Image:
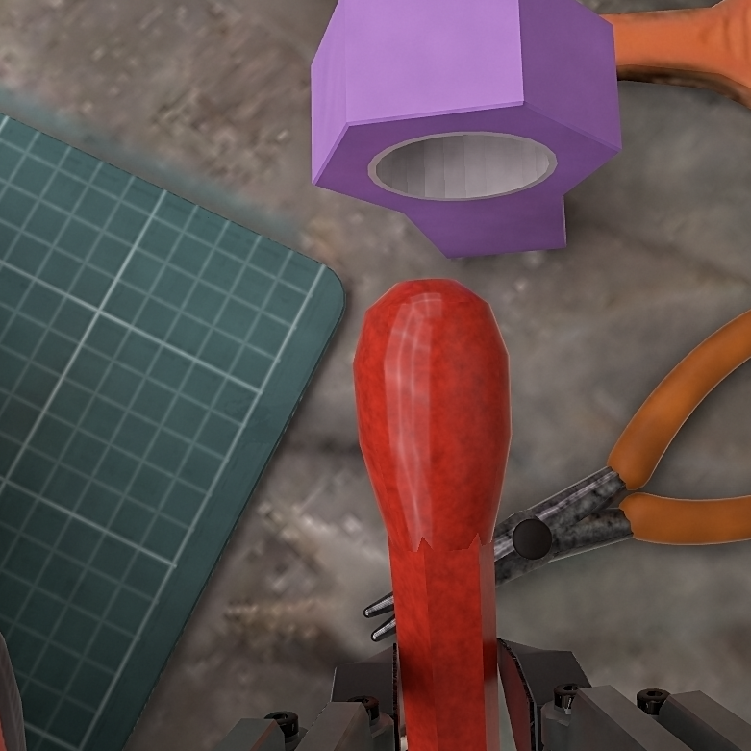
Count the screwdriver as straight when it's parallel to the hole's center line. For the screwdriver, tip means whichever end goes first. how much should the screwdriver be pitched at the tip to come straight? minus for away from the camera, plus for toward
-8°
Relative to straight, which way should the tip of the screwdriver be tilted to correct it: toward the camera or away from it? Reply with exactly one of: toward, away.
away
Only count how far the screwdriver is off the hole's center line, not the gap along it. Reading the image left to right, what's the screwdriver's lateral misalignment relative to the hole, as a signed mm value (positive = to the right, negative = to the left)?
-9.0 mm
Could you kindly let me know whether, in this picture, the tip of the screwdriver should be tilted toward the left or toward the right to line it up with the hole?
The tip should be tilted toward the right.
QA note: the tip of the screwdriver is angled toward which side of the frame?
Left
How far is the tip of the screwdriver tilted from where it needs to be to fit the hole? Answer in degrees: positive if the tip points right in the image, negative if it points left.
-2°
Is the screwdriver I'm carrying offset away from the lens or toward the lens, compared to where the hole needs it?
It's offset away from the lens.
